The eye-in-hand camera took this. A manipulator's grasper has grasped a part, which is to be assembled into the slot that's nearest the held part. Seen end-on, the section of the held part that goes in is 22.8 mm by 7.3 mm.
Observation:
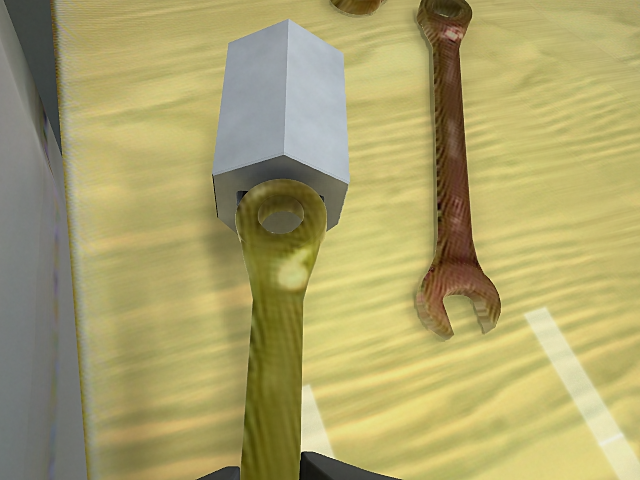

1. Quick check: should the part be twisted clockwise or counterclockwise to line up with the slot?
clockwise

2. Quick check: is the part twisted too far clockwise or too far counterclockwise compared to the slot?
counterclockwise

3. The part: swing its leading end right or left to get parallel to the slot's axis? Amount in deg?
0 degrees

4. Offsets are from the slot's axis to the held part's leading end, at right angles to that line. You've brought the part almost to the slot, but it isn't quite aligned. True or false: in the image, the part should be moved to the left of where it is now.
True

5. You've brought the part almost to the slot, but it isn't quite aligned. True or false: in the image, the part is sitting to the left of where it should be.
False

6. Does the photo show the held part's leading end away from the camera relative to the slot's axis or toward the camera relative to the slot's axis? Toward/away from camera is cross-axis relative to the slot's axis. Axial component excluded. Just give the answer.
toward
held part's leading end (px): x=283, y=185
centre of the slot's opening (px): x=280, y=202
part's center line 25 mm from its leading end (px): x=279, y=268
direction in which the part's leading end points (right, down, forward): [-0.01, -0.86, 0.52]
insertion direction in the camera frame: [-0.01, -0.87, 0.50]
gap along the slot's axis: 0.0005 m
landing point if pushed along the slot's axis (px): x=283, y=183
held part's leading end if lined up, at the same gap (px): x=280, y=203
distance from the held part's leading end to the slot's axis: 0.0085 m
